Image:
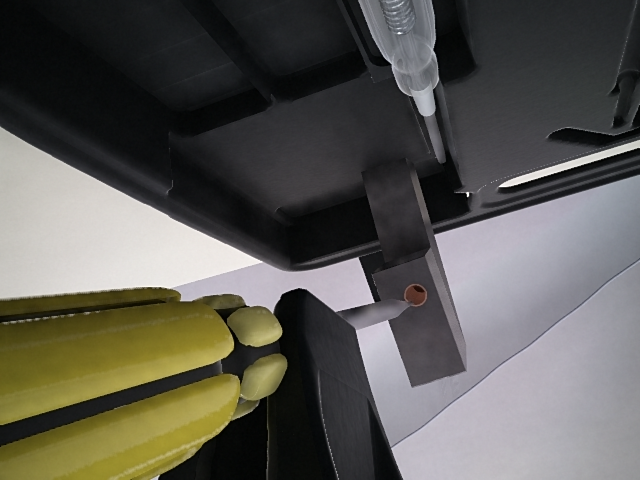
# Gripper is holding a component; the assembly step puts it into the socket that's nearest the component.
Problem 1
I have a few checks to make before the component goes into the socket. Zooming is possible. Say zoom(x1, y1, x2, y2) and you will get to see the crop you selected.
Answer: zoom(360, 240, 460, 340)
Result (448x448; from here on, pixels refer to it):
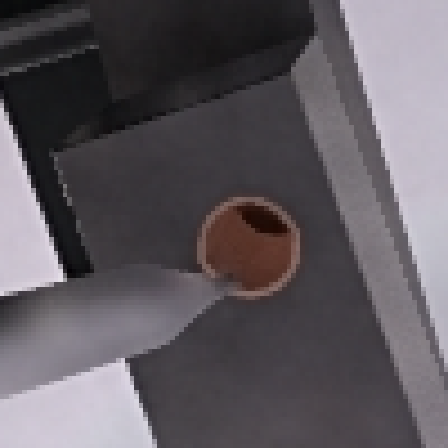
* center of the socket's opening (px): (249, 247)
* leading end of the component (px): (200, 290)
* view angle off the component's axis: 16°
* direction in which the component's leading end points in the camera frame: [0.39, 0.01, 0.92]
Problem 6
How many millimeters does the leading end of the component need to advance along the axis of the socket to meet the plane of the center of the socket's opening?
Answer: Hard to tell when looking along the axis: probably 0 to 10 mm. A side view would help.
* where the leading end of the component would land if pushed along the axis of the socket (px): (209, 275)
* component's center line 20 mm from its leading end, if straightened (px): (169, 346)
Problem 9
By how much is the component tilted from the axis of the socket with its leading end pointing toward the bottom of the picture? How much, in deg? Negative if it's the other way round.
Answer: 4
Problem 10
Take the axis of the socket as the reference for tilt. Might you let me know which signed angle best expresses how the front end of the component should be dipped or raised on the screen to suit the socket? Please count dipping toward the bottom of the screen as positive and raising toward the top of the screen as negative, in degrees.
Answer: -4°
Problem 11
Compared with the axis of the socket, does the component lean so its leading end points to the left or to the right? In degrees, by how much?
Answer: 11° right
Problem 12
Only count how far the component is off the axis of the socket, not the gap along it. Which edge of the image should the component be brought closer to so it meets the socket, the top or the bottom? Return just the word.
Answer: top
